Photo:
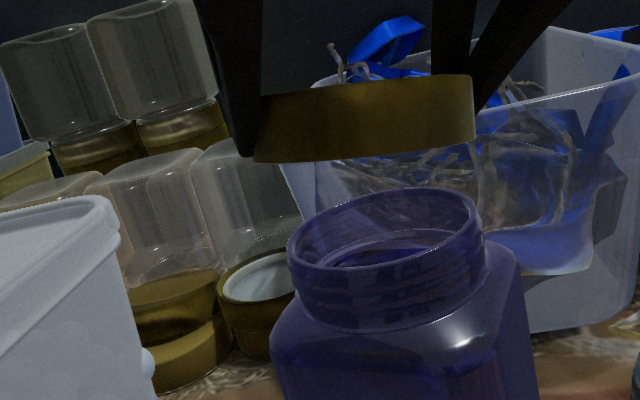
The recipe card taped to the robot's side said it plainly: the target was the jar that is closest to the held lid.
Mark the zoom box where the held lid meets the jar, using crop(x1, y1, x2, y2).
crop(250, 20, 610, 380)
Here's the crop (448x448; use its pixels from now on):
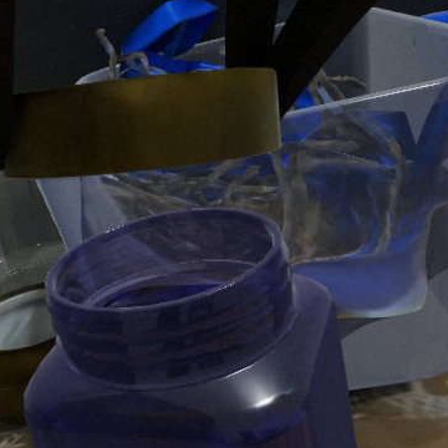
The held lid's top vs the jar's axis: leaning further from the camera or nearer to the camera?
further
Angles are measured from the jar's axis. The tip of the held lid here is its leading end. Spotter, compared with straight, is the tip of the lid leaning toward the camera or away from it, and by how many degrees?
Toward the camera, 11°
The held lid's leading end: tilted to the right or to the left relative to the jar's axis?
left
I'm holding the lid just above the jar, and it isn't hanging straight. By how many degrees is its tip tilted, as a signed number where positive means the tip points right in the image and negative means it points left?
-8°
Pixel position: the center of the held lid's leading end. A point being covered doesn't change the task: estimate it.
(139, 161)
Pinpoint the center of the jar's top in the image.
(159, 252)
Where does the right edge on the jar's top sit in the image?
(278, 224)
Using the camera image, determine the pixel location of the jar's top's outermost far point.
(150, 214)
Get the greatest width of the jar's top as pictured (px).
243
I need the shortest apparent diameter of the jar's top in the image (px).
92
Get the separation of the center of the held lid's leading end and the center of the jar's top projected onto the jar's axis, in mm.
20.8
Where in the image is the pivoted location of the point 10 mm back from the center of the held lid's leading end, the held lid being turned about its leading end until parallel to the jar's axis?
(128, 114)
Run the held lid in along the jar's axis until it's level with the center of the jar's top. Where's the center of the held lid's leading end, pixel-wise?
(160, 251)
